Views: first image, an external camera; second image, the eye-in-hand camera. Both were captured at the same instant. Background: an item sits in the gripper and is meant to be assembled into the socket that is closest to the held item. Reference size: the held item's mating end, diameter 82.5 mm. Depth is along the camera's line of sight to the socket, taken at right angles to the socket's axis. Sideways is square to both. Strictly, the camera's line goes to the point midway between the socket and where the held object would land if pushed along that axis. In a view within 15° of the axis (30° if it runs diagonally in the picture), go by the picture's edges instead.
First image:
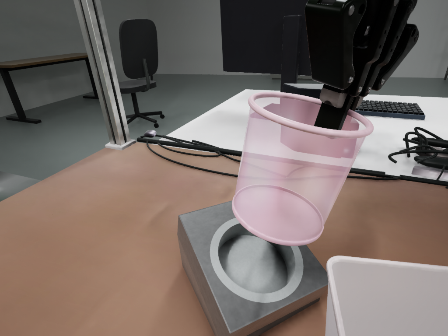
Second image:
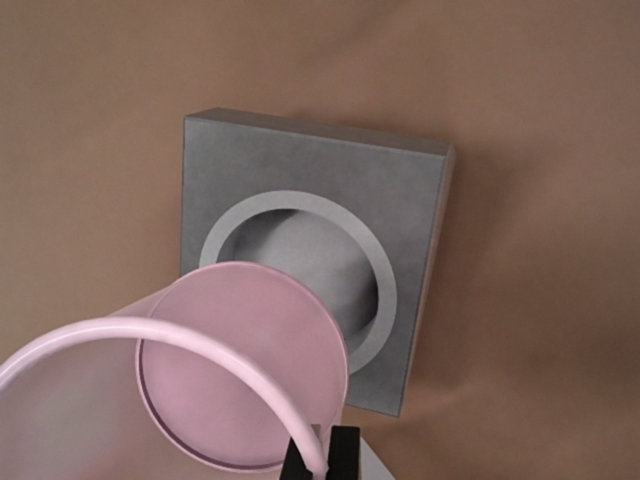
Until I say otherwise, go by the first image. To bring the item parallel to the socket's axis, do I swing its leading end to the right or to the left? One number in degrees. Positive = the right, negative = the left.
-5
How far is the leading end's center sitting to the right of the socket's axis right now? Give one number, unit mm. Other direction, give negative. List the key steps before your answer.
Leading end at (276, 212), socket at (256, 253)
Gap along the axis ≈ 70.9 mm
Pushed straight in, it lands at (258, 254)
Its miss has a component of 1.8 px to the right
Scale that way ≈ 0.96 px/mm
Offset = 1.8 / 0.96 = 1.9 mm
Answer: 1.9
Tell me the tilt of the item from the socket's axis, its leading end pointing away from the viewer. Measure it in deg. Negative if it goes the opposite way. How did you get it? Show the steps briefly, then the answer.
If it were straight, the item would be seen about 43° from end-on
It's seen about 55° from end-on
Its tail end leans 55 - 43 = 12° away from the viewer, so its leading end points toward the viewer
Answer: -12
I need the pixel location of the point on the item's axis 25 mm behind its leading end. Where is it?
(283, 189)
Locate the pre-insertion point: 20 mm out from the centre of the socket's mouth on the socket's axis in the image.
(261, 243)
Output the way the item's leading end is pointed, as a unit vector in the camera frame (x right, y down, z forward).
[-0.16, 0.87, 0.48]
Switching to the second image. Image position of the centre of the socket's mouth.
(293, 291)
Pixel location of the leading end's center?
(242, 367)
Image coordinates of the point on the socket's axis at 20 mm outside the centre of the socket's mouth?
(280, 308)
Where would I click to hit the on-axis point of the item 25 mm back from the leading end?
(223, 392)
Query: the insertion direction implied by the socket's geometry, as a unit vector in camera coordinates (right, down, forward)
[0.26, -0.31, 0.92]
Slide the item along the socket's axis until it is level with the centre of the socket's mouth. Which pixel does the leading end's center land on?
(296, 294)
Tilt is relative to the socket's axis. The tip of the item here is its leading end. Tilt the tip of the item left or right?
Right
